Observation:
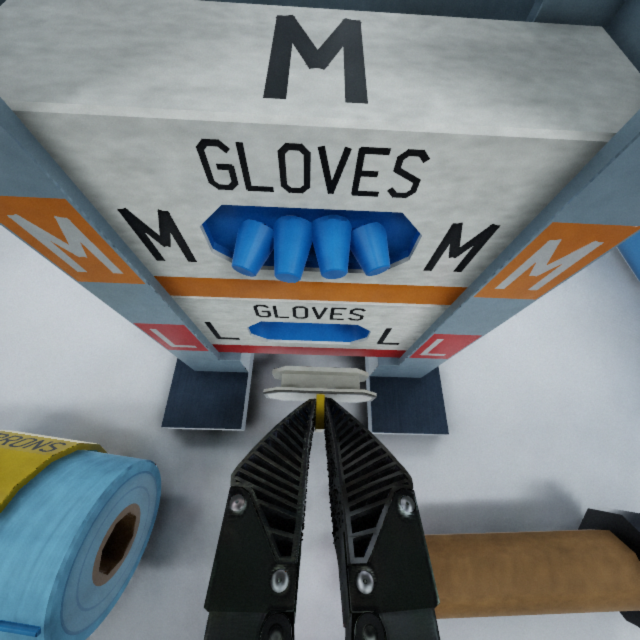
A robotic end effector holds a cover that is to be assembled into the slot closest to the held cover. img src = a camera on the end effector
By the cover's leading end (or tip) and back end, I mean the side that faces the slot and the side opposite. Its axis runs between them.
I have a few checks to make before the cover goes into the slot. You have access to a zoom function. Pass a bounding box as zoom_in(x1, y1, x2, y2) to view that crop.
zoom_in(210, 270, 440, 500)
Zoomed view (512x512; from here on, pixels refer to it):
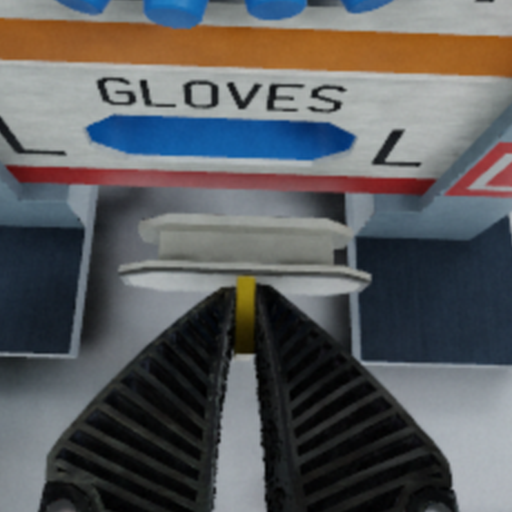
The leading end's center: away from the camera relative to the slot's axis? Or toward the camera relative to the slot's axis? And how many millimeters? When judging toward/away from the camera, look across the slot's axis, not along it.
Away, 23.0 mm
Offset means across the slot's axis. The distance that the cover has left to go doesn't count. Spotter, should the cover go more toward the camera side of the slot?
Yes
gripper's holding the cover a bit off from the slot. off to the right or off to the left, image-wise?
to the right
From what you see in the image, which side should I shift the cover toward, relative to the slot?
The left
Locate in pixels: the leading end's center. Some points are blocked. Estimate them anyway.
(245, 229)
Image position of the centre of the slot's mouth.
(220, 142)
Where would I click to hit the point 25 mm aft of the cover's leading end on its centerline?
(243, 338)
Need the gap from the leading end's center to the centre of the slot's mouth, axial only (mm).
13.1 mm
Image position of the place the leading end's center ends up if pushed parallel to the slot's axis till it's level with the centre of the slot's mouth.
(246, 177)
